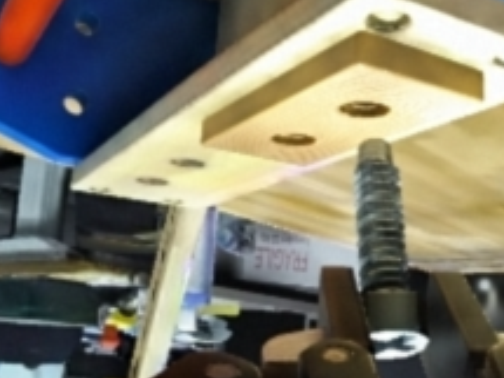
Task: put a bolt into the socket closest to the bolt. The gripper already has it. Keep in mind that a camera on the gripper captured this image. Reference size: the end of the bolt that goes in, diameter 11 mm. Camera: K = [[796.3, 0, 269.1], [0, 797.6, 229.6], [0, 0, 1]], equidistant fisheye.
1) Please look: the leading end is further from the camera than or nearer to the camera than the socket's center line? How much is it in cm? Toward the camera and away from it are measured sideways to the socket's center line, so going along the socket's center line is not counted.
1.00 cm nearer

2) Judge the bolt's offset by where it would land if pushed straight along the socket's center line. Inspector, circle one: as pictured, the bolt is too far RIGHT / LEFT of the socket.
Right

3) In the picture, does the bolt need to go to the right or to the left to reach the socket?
It needs to go to the left.

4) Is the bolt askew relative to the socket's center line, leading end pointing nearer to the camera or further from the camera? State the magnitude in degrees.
16° further

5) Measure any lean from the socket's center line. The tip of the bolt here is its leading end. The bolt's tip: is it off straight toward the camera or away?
Away, by 16°.
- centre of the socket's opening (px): [365, 110]
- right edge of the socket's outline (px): [391, 111]
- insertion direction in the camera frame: [0.06, -0.98, 0.17]
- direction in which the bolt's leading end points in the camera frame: [0.00, -0.90, 0.44]

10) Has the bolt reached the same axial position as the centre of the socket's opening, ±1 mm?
no
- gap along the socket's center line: 1.25 cm
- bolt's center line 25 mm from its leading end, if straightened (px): [370, 246]
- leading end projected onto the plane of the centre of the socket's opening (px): [375, 97]
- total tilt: 17°
